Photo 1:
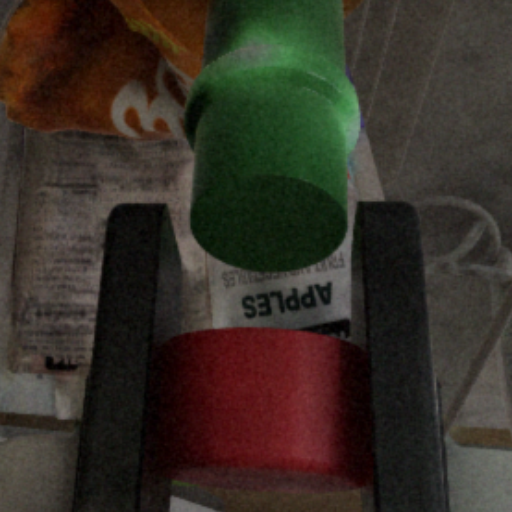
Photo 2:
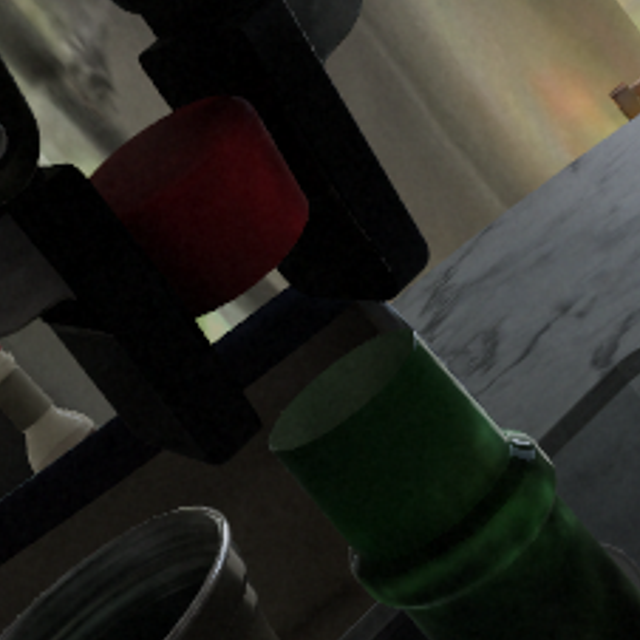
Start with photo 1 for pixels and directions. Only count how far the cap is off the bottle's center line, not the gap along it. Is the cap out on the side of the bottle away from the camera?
No

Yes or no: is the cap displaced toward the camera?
Yes

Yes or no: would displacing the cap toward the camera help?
No

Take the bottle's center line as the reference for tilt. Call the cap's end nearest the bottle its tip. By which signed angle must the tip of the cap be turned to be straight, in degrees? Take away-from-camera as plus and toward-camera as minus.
+17.1°

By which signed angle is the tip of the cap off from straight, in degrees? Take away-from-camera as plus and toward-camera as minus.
-17.1°
